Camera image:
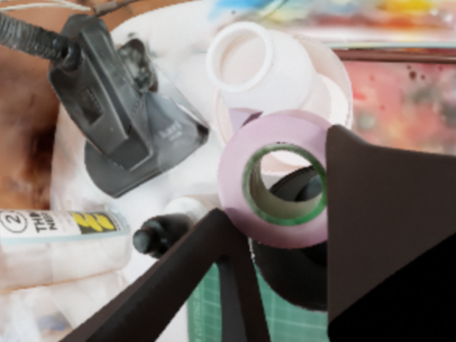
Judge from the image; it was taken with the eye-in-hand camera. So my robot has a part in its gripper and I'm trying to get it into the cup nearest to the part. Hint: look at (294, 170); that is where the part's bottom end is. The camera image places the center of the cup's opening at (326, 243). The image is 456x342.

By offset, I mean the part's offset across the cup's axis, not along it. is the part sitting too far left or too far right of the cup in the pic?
too far left
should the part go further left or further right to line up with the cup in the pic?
further right
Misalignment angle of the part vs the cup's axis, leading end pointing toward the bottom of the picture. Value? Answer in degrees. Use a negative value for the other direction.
-14
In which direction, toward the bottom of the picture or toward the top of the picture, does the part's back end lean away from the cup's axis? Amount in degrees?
14° down
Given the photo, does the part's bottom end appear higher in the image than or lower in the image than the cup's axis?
Higher
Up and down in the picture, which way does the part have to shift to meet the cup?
Down
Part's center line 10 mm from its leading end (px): (287, 178)
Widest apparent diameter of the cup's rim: 155 px
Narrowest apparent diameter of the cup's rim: 145 px
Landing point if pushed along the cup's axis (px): (305, 170)
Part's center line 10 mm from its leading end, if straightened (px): (285, 170)
